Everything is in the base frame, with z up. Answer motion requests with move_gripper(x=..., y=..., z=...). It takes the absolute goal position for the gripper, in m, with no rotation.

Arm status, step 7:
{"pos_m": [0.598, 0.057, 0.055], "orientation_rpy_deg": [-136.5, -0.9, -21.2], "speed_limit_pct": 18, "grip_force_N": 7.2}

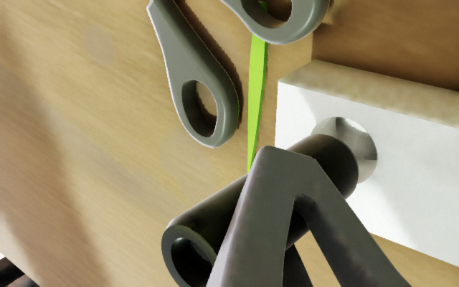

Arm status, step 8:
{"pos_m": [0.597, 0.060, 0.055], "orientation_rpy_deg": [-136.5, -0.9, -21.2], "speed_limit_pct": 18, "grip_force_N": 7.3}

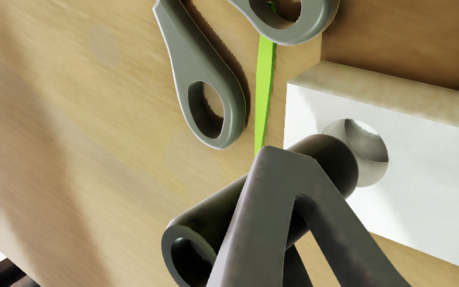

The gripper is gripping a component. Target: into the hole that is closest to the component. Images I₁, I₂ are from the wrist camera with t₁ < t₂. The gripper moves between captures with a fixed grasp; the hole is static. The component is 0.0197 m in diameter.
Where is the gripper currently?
[0.597, 0.060, 0.055]
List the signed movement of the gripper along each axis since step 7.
[-0.001, 0.003, 0.000]
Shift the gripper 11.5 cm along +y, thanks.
move_gripper(x=0.597, y=0.175, z=0.055)
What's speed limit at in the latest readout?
18%
